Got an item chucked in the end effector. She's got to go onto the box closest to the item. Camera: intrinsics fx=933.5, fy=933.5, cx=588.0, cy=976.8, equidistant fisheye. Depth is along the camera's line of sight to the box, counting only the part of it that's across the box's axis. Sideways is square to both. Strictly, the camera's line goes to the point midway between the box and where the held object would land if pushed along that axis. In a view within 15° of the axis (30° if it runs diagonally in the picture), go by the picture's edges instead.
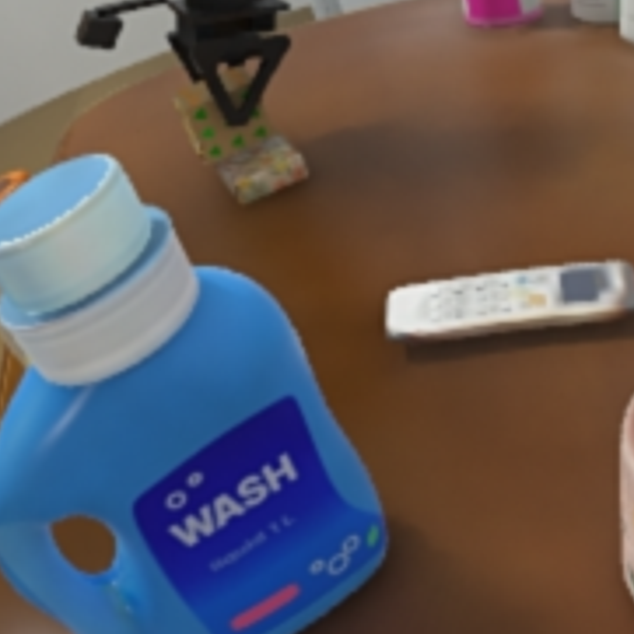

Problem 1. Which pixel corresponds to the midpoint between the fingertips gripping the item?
(228, 117)

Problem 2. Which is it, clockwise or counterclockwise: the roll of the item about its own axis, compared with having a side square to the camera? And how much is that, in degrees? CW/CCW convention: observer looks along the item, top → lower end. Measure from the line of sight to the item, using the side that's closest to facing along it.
6.5° counterclockwise

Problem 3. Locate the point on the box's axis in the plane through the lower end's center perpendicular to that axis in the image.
(247, 142)

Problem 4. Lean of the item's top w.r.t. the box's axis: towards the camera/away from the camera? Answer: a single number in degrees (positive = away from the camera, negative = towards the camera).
+1.9

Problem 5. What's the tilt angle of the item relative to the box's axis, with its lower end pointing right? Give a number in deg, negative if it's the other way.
0.0

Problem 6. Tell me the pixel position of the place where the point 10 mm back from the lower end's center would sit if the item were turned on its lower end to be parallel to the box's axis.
(229, 131)

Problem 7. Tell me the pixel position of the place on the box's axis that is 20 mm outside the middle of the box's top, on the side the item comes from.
(242, 128)

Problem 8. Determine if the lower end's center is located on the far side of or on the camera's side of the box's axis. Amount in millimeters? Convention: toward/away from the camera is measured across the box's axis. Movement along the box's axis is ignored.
Unclear from this view: somewhere between 5.0 mm to the camera's side and 25.0 mm to the far side. A closer look or another angle would help.

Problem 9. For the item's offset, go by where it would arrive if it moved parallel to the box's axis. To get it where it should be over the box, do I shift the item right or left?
right

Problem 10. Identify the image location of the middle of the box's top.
(249, 148)

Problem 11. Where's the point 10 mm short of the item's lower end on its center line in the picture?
(229, 131)

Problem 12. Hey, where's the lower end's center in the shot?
(233, 141)

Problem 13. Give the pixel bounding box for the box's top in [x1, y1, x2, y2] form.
[202, 115, 302, 185]

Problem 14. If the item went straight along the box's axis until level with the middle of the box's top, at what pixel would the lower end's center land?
(235, 147)

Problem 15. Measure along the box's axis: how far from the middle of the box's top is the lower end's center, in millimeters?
Hard to tell at this size: roughly 0 to 15 mm. A closer look would settle it.
